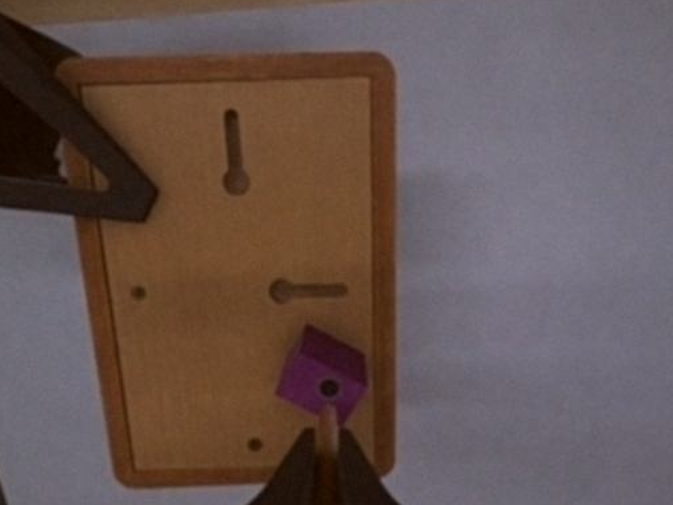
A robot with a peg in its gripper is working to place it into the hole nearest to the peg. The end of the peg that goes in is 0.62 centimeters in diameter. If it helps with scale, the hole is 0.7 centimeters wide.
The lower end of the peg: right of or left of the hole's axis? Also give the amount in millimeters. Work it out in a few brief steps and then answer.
Leading end at (327, 411), hole at (329, 388)
Gap along the axis ≈ 10.3 mm
Pushed straight in, it lands at (328, 393)
Its miss has a component of 0.1 px left
Scale that way ≈ 2.98 px/mm
Offset = 0.1 / 2.98 = 0.0 mm
=> 0.0 mm
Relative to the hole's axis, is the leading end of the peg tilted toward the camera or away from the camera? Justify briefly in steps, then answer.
Leading end at (327, 411)
30 mm back along its center line: (325, 492)
If it were straight, that would be at (322, 483)
The difference has a component of 8.7 px away from the camera
At about 3.51 px/mm, that's 8.7 / 3.51 = 2.5 mm
Its back end leans asin(2.5 / 30) = 5° that way, so its leading end points toward the camera
=> Toward
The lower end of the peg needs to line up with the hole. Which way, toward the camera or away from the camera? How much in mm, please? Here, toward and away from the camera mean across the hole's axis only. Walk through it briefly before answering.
Leading end at (327, 411), hole at (329, 388)
Gap along the axis ≈ 10.3 mm
Pushed straight in, it lands at (328, 393)
Its miss has a component of 5.3 px away from the camera
Scale that way ≈ 2.68 px/mm
Offset = 5.3 / 2.68 = 2.0 mm
=> Toward, 2.0 mm
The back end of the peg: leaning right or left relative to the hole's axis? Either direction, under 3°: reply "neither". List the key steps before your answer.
Leading end at (327, 411)
30 mm back along its center line: (325, 492)
If it were straight, that would be at (322, 483)
The difference has a component of 3.6 px right
At about 4.17 px/mm, that's 3.6 / 4.17 = 0.9 mm
Its back end leans asin(0.9 / 30) = 2° that way, so its leading end points left
=> neither
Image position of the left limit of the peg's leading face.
(319, 410)
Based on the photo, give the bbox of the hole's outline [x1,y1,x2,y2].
[318, 378, 339, 397]
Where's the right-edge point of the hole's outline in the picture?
(339, 389)
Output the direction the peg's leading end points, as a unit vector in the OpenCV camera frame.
[0.00, -0.32, 0.95]
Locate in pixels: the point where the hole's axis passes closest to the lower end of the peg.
(328, 405)
